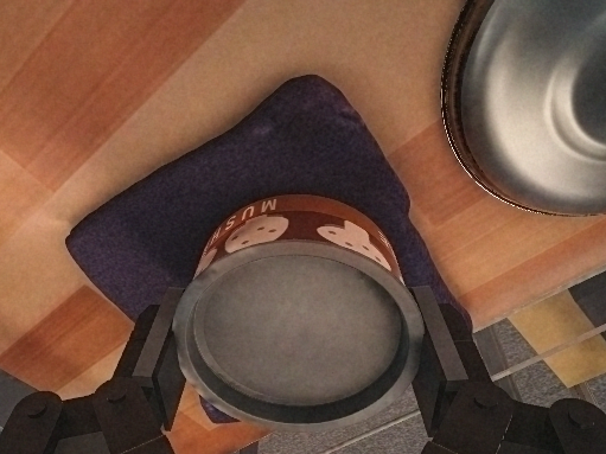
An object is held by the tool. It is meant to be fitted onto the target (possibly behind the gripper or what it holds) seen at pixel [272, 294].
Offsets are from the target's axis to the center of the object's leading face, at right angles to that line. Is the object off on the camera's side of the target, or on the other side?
the camera's side

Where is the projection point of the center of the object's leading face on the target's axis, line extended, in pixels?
[271, 304]

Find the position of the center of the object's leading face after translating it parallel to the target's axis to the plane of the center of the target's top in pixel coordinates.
[297, 272]

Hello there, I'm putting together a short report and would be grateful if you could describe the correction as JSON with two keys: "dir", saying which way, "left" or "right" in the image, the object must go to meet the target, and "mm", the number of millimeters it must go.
{"dir": "left", "mm": 7.6}

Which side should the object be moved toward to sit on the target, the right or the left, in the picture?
left

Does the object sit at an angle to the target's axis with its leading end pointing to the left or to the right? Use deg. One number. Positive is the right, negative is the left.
1

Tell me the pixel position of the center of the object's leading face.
[296, 282]

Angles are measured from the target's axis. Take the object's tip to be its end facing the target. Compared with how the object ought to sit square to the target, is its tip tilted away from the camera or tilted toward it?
Away from the camera

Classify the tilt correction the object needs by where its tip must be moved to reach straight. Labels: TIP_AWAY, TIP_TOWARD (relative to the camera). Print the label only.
TIP_TOWARD

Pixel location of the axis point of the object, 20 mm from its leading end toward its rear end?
[295, 323]

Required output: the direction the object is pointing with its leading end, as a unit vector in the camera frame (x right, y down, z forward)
[0.10, -0.57, 0.81]

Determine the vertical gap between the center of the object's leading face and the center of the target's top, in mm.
5.4
